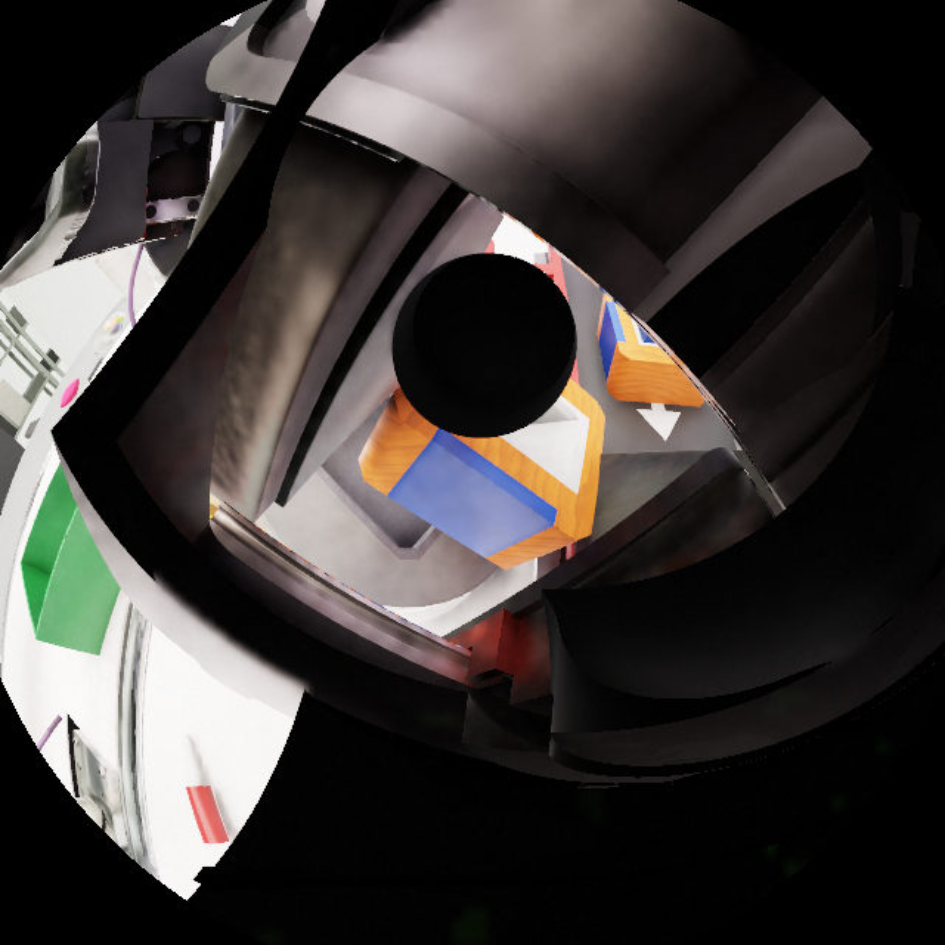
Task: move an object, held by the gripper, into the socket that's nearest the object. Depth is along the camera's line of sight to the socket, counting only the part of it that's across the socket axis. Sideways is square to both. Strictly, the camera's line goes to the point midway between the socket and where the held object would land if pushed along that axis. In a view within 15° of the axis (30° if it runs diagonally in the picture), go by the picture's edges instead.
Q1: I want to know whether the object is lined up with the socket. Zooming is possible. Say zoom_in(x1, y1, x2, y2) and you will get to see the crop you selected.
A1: zoom_in(120, 240, 560, 680)
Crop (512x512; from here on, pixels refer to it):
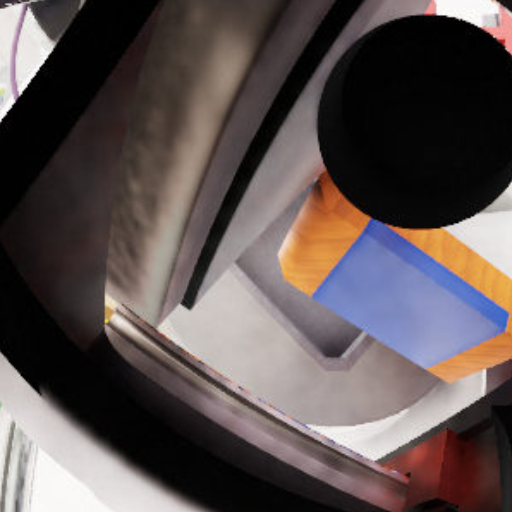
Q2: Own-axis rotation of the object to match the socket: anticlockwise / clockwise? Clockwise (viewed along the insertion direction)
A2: Clockwise
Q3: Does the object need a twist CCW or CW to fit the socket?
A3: It needs a 14° twist CW.
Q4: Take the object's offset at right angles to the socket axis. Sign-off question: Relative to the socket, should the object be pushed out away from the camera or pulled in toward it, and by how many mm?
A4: Out away from the camera, 5 mm
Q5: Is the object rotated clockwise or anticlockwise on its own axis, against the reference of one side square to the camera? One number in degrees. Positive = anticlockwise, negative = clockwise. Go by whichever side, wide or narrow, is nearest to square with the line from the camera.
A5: 16
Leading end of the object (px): (409, 252)
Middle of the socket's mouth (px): (327, 247)
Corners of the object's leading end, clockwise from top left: (365, 140), (503, 242), (462, 391), (267, 268)
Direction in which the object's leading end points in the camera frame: [-0.50, 0.43, 0.75]
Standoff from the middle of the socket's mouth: 31 mm
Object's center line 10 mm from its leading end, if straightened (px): (427, 235)
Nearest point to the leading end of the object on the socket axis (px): (365, 197)
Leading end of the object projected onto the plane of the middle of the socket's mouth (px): (363, 295)
